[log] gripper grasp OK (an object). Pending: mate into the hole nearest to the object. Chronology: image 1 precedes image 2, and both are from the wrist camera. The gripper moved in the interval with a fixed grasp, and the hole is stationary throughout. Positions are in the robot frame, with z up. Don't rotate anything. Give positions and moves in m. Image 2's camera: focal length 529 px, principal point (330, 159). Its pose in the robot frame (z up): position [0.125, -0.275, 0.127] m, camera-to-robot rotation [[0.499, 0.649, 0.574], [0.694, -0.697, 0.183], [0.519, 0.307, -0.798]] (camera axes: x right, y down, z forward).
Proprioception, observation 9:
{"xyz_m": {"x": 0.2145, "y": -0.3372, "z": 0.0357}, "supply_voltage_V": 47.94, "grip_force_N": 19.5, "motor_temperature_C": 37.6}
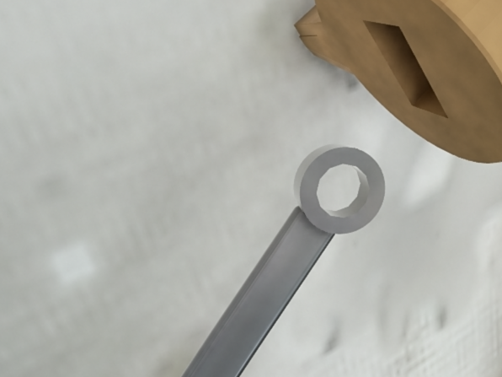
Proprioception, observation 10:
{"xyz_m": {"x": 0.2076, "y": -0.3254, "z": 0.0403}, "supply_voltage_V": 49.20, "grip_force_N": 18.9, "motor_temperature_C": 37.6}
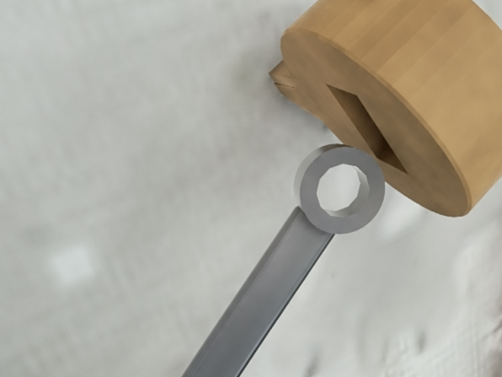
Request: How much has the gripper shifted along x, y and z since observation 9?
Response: {"x": -0.0069, "y": 0.0118, "z": 0.0046}
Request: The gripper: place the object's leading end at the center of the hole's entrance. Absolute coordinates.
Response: {"x": 0.2057, "y": -0.3213, "z": 0.0387}
